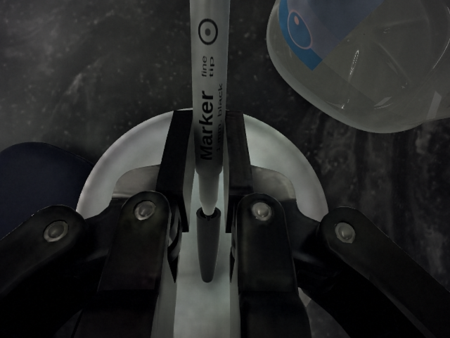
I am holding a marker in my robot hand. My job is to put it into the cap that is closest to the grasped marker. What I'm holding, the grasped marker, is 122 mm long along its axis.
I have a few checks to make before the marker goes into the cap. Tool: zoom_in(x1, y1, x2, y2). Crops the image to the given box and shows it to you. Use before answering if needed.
zoom_in(150, 160, 260, 270)
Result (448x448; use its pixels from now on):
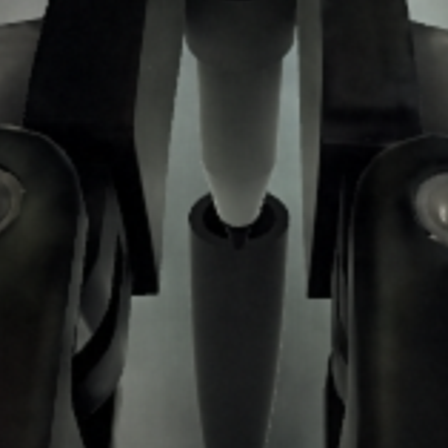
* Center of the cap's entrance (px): [239, 217]
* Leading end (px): [238, 246]
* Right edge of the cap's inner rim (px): [276, 217]
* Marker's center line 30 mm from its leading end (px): [239, 68]
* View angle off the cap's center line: 52.6°
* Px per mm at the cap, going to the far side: 4.8
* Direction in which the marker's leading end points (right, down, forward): [-0.04, 0.72, 0.69]
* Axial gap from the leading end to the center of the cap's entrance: 0.003 m
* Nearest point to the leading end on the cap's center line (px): [239, 197]
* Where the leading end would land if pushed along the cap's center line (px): [238, 267]

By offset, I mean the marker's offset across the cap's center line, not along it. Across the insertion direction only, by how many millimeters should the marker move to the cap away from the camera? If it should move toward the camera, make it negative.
+10 mm

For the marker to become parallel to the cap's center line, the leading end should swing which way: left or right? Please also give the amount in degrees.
Left, 0.5°

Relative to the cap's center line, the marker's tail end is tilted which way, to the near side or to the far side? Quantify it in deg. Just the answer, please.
Near side, 15.4°

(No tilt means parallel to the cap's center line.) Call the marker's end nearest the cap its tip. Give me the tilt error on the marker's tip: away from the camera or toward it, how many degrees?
Away from the camera, 15.4°
